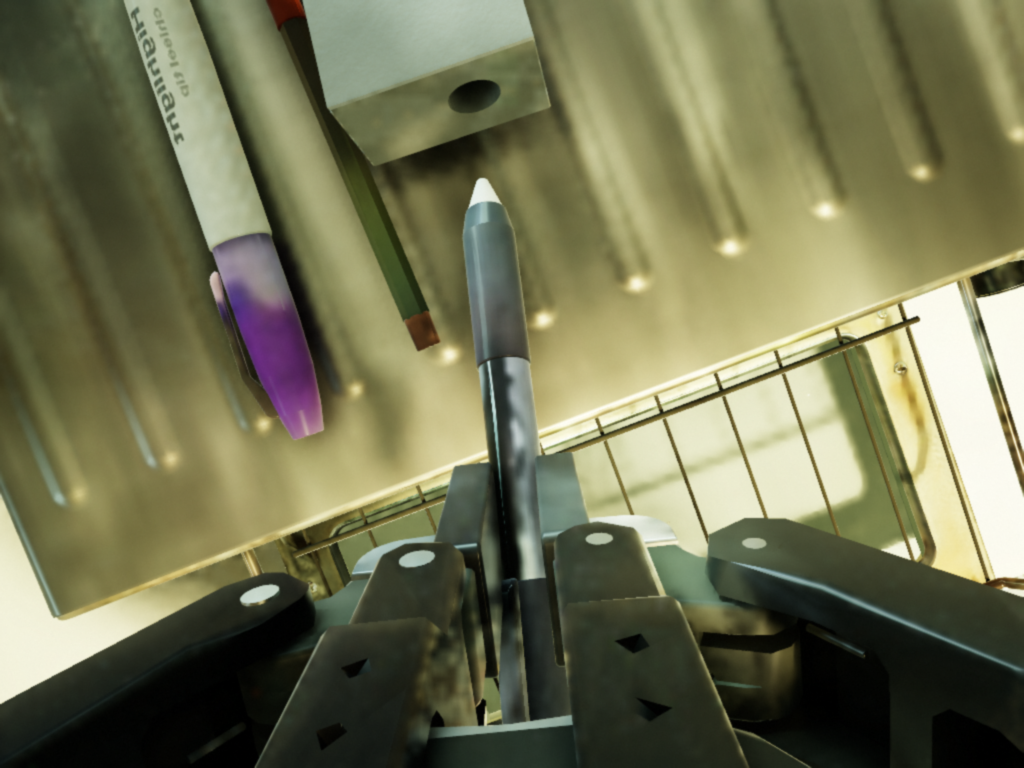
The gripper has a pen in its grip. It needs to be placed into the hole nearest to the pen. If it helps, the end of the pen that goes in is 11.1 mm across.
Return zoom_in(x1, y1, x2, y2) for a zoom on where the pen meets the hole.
zoom_in(290, 60, 640, 410)
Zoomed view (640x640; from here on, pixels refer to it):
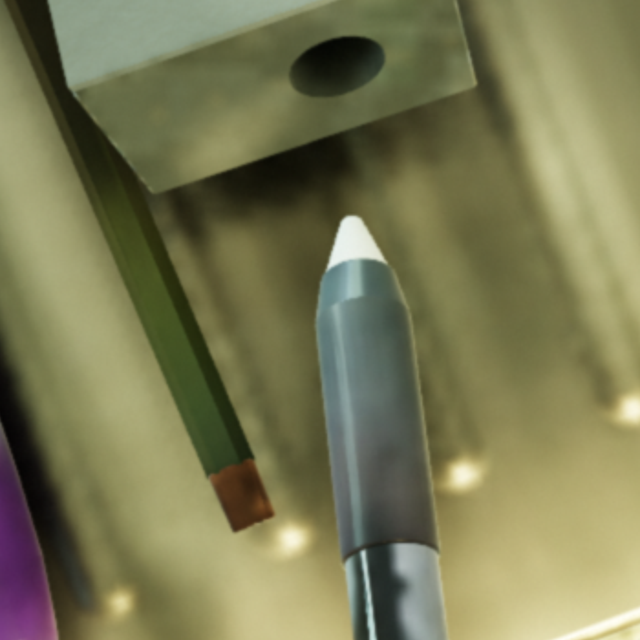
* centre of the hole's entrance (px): (337, 67)
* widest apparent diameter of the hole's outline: 99 px
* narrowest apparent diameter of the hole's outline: 56 px
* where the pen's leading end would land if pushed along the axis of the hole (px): (312, 77)
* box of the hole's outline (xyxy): [289, 36, 385, 97]
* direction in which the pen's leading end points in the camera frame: [-0.11, -0.93, 0.34]
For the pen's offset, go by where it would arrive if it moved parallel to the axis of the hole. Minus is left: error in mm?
-3.2 mm
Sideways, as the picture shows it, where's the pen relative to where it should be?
Too far left
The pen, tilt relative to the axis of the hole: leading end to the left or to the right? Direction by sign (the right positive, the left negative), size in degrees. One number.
7
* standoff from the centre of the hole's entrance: 19.7 mm
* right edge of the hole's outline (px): (385, 53)
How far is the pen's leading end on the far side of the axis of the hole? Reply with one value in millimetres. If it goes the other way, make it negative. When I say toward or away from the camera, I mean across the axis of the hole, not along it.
0.5
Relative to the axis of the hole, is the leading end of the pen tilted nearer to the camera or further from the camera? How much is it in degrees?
9° further
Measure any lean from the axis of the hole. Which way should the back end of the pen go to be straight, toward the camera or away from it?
Away from the camera, by 9°.
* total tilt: 11°
